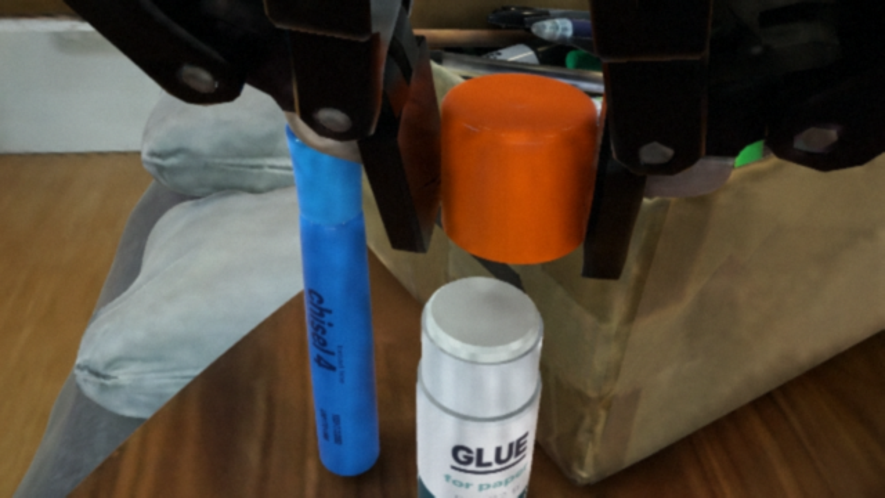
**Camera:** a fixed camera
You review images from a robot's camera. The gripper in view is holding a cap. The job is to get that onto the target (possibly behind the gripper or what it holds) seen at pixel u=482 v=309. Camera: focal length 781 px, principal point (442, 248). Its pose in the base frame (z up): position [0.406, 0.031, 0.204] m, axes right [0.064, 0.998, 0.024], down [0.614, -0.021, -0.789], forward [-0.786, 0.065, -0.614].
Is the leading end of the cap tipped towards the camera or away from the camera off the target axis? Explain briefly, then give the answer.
If it were straight, the cap would be seen about 54° from end-on
It's seen about 57° from end-on
Its tail end leans 57 - 54 = 3° away from the camera, so its leading end points towards the camera
Answer: towards
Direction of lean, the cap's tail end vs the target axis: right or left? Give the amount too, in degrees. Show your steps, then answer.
Leading end at (513, 223)
20 mm back along its center line: (520, 128)
If it were straight, that would be at (522, 131)
The difference has a component of 1.8 px left
At about 5.68 px/mm, that's 1.8 / 5.68 = 0.3 mm
Its tail end leans asin(0.3 / 20) = 1° that way, so its leading end points right
Answer: 1° left
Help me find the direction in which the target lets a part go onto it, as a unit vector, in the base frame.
[0.00, 0.00, -1.00]
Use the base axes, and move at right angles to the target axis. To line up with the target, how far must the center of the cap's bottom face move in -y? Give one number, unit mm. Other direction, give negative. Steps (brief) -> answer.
Move right ≈ -4.6 mm, along [0.17, 0.98, 0.00]
Move away from the camera ≈ -5.6 mm, along [-0.98, 0.17, 0.00]
y: -4.6 × 0.98 + -5.6 × 0.17 = -5.5 mm
Answer: 5.5
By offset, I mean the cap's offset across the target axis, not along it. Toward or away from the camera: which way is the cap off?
Away from the camera
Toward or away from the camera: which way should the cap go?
Toward the camera
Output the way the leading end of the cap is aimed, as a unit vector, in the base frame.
[0.05, 0.01, -1.00]
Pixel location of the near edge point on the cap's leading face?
(510, 265)
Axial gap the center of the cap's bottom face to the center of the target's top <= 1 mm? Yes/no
no
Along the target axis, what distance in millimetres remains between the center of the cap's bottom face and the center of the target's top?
17.9 mm
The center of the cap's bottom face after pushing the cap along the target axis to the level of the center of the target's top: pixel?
(506, 293)
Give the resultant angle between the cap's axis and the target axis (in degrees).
3
